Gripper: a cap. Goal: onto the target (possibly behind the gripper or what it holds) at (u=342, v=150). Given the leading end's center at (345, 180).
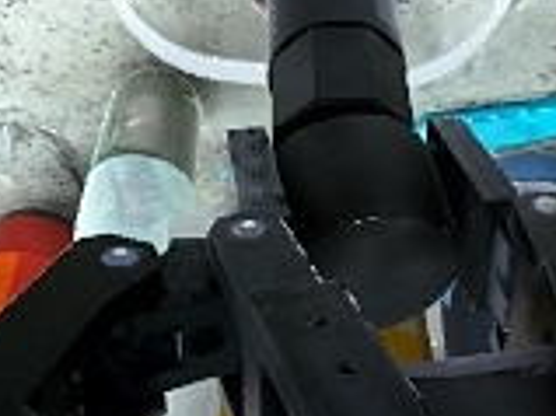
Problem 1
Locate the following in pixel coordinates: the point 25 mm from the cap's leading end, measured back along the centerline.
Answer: (369, 278)
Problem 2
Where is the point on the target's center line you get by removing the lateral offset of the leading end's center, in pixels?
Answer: (343, 163)
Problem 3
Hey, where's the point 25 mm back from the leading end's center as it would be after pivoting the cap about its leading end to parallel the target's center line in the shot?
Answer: (351, 283)
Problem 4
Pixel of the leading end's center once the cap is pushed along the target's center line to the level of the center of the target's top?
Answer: (344, 168)
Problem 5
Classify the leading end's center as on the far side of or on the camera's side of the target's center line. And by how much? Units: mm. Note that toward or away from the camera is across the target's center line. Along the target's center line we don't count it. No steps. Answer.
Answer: Far side, 5 mm
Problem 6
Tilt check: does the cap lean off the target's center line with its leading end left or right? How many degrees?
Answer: Left, 7 degrees
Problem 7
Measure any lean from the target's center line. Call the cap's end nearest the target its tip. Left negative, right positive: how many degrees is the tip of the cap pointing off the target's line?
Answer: -7°
